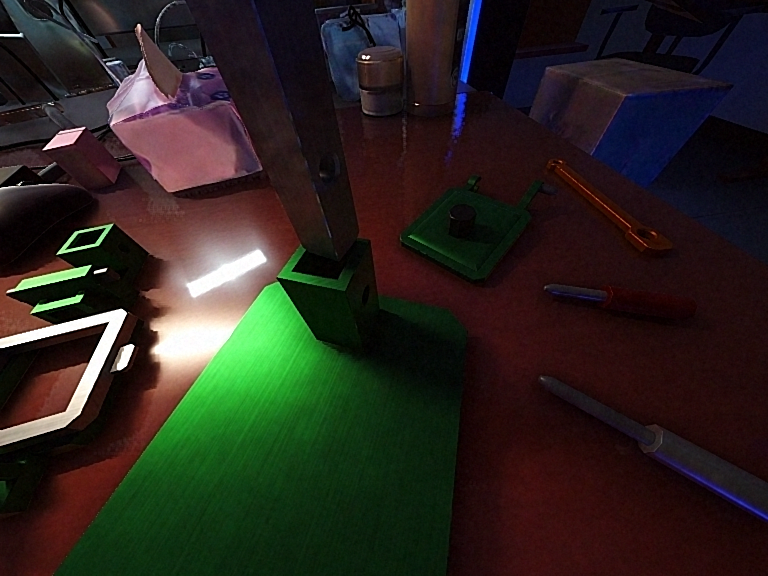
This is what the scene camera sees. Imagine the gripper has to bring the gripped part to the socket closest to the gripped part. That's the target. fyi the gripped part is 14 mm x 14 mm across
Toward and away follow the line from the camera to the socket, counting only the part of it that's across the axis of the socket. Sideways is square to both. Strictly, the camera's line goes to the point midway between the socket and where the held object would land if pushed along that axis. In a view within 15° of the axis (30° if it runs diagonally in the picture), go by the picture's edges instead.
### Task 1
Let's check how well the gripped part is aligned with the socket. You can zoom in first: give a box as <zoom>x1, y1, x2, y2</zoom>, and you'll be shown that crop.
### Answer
<zoom>220, 70, 520, 370</zoom>
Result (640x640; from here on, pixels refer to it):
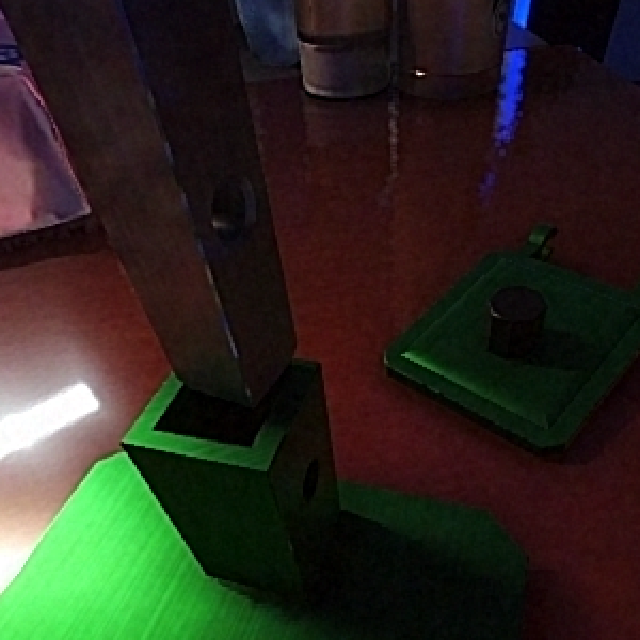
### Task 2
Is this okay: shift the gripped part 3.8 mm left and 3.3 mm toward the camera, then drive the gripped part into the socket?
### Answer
No. Twist the gripped part 9° counterclockwise, as seen from its tail end. Then make that move, and push it straight in.
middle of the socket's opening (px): x=225, y=400
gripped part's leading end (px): x=242, y=374
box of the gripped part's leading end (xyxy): [186, 340, 297, 412]
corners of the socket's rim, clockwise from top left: x=203, y=360, x=289, y=374, x=251, y=446, x=157, y=427
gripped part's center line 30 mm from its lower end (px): x=177, y=176
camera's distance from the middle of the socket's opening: 8.2 cm
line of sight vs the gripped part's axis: 50°
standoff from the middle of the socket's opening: 1.3 mm
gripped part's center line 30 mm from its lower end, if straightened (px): x=182, y=174
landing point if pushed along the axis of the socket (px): x=244, y=379
